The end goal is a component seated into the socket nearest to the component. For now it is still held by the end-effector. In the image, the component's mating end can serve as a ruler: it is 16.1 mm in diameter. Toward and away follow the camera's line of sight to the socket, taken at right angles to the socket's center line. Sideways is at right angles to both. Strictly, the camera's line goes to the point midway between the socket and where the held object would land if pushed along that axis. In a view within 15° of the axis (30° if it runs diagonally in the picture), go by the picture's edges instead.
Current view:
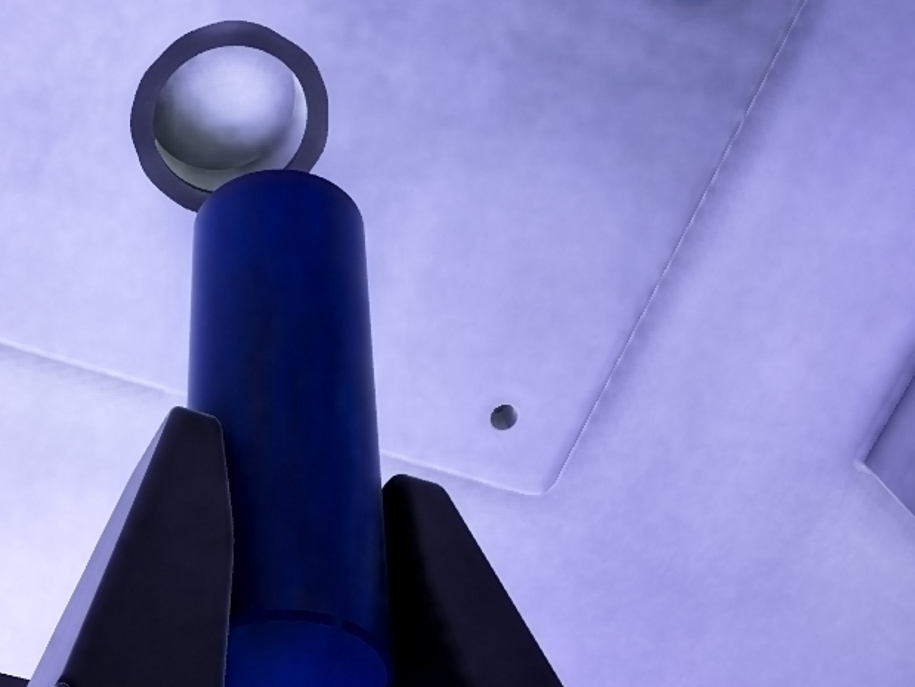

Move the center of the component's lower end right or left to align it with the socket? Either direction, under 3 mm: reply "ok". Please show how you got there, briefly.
Leading end at (278, 230), socket at (231, 121)
Gap along the axis ≈ 29.8 mm
Pushed straight in, it lands at (229, 126)
Its miss has a component of 3.3 px left
Scale that way ≈ 9.21 px/mm
Offset = 3.3 / 9.21 = 0.4 mm
Answer: ok

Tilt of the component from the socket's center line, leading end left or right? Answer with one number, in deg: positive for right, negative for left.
16

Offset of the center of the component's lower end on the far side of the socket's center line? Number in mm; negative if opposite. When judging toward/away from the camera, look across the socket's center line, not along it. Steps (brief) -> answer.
Leading end at (278, 230), socket at (231, 121)
Gap along the axis ≈ 29.8 mm
Pushed straight in, it lands at (229, 126)
Its miss has a component of 3.4 px away from the camera
Scale that way ≈ 8.59 px/mm
Offset = 3.4 / 8.59 = 0.4 mm
Answer: 0.4

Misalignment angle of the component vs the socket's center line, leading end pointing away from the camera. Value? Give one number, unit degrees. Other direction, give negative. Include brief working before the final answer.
Leading end at (278, 230)
30 mm back along its center line: (283, 477)
If it were straight, that would be at (346, 375)
The difference has a component of 79.2 px away from the camera
At about 10.73 px/mm, that's 79.2 / 10.73 = 7.4 mm
Its back end leans asin(7.4 / 30) = 14° that way, so its leading end points towards the camera
Answer: -14

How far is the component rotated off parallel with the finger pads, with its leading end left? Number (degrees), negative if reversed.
0

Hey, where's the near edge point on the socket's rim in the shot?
(198, 53)

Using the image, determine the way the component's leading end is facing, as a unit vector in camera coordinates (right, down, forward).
[0.01, -0.69, 0.73]

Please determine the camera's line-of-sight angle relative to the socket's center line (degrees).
21 deg

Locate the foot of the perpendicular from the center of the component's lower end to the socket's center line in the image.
(280, 225)
